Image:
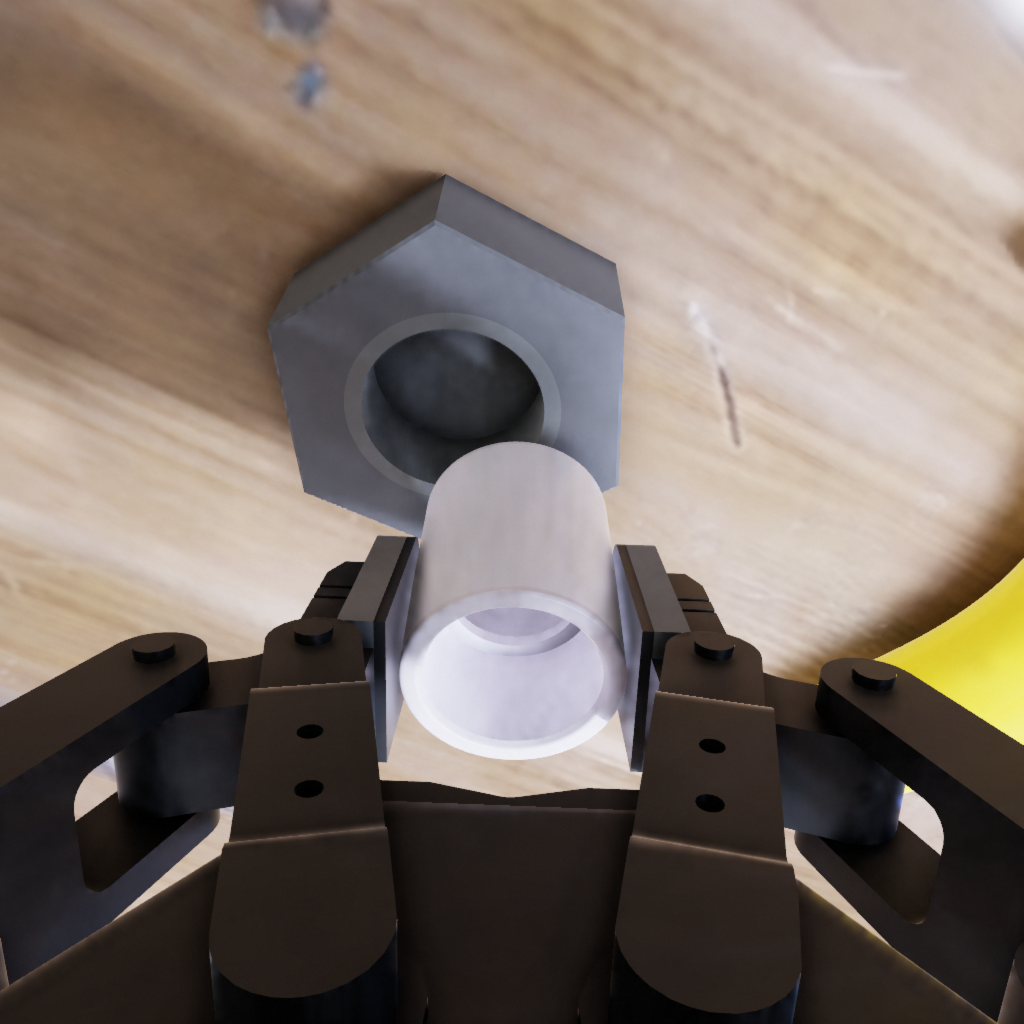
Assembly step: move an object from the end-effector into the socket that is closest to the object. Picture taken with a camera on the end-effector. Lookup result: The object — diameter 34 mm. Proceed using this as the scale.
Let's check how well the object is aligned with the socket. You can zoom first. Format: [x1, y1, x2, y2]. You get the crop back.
[180, 300, 720, 840]
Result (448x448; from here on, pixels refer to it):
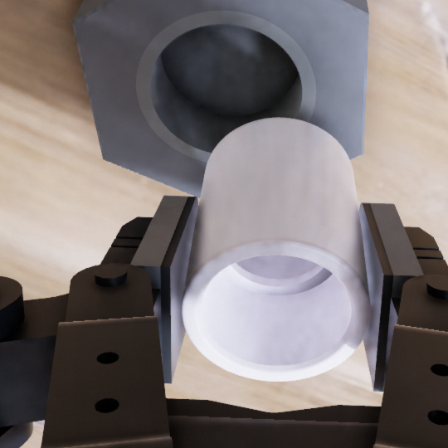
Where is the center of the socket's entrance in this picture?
(226, 93)
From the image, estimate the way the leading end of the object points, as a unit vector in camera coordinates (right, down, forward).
[0.02, -0.54, 0.84]
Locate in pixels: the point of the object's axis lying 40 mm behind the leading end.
(276, 302)
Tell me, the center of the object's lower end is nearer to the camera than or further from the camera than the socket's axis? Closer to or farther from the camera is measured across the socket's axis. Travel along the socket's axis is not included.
Further
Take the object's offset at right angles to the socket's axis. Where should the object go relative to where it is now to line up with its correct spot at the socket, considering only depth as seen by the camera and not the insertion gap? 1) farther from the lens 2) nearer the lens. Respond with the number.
2
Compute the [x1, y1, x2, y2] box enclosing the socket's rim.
[150, 24, 302, 154]
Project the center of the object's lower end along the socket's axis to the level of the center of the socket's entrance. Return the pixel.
(280, 146)
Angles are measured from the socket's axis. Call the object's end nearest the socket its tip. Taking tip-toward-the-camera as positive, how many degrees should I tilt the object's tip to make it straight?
5 degrees
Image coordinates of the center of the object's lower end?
(279, 182)
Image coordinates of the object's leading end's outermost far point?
(273, 240)
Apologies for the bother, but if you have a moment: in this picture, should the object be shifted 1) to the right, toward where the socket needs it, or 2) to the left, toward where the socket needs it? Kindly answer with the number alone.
2
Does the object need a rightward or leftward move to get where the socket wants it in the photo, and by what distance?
Leftward, 14 mm
